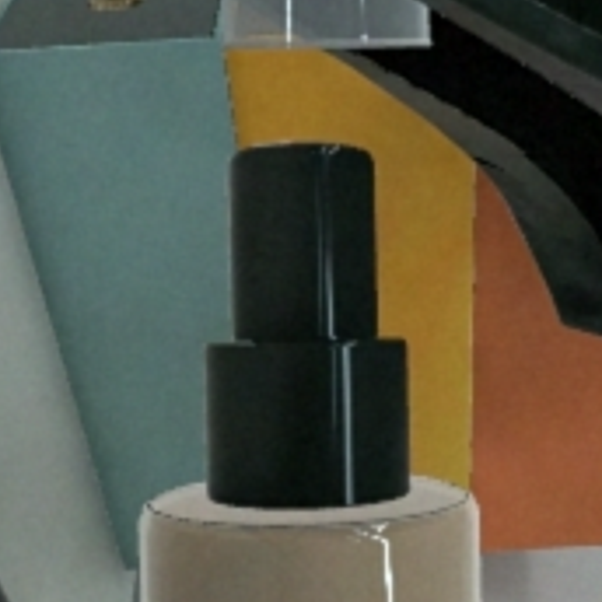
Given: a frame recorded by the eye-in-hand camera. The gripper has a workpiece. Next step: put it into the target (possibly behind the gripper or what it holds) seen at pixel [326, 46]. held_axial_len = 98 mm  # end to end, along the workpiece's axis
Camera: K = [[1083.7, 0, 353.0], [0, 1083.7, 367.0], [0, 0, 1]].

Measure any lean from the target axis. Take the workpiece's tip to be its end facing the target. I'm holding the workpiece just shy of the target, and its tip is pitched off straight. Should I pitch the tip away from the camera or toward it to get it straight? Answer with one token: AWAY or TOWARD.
TOWARD
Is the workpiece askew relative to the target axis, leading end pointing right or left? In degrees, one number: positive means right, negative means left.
0
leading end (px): [300, 151]
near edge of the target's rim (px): [327, 45]
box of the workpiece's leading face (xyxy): [226, 139, 374, 162]
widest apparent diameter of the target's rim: 201 px
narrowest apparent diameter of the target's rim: 2 px
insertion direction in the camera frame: [-0.01, -0.96, -0.28]
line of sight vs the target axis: 90 degrees
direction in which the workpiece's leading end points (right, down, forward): [-0.02, -1.00, -0.04]
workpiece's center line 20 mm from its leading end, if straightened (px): [305, 329]
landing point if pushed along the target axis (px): [297, 46]
